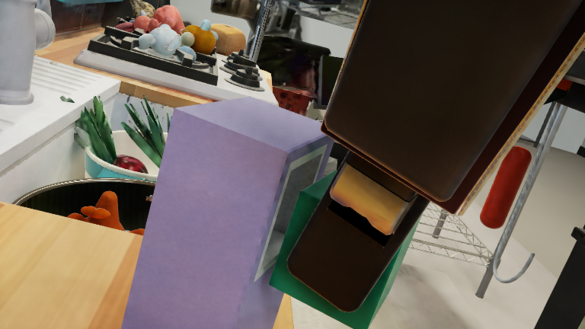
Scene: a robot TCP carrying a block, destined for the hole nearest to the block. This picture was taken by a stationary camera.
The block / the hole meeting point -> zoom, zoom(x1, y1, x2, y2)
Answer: zoom(210, 99, 440, 329)
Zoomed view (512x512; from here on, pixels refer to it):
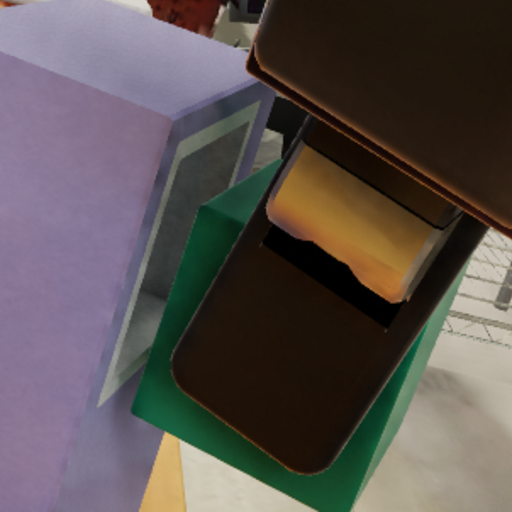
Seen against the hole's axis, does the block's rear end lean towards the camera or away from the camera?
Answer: towards
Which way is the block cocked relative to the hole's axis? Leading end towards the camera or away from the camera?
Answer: away
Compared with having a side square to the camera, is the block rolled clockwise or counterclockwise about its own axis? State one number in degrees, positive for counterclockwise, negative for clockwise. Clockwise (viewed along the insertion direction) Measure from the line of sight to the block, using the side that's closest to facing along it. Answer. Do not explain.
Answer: 24.3
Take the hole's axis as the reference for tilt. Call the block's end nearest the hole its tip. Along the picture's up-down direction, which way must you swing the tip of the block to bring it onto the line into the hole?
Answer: Downward
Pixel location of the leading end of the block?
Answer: (206, 278)
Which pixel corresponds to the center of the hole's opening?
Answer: (184, 243)
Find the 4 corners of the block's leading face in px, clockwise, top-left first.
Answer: (197, 204), (277, 155), (213, 337), (127, 414)
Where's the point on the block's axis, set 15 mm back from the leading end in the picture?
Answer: (310, 327)
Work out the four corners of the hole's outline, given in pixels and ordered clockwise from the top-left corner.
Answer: (179, 159), (250, 120), (188, 310), (110, 382)
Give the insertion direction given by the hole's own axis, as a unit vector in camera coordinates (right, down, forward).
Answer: [-0.90, -0.35, 0.25]
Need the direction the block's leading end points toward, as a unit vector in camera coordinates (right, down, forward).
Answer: [-0.87, -0.39, 0.29]
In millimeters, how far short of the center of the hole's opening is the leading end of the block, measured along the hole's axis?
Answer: 4.2 mm
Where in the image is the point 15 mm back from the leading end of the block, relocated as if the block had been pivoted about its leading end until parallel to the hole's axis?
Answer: (313, 323)
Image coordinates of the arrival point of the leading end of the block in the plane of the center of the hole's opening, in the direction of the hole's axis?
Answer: (177, 266)
